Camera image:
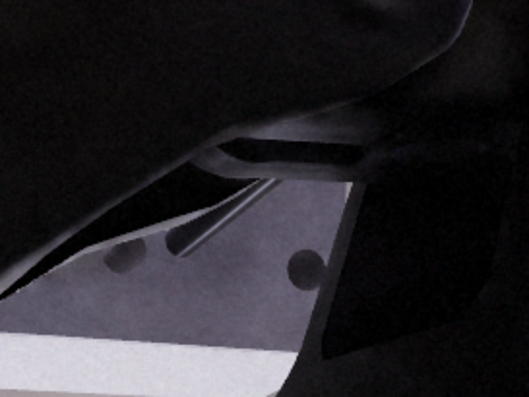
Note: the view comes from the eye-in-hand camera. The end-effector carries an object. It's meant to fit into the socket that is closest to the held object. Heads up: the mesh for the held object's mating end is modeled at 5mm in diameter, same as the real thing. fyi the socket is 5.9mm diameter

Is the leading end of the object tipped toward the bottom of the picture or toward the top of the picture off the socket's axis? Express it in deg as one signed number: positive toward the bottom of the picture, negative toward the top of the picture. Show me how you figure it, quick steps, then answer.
Leading end at (178, 242)
10 mm back along its center line: (208, 217)
If it were straight, that would be at (203, 222)
The difference has a component of 5.2 px toward the top of the picture
At about 7.75 px/mm, that's 5.2 / 7.75 = 0.7 mm
Its tail end leans asin(0.7 / 10) = 4° that way, so its leading end points toward the bottom of the picture
Answer: 4
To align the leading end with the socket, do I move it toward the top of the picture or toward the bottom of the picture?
down
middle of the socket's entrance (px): (124, 252)
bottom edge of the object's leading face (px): (176, 259)
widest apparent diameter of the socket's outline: 45 px
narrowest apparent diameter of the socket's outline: 43 px
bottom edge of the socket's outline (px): (121, 274)
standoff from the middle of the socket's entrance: 4.6 mm
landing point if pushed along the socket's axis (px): (168, 251)
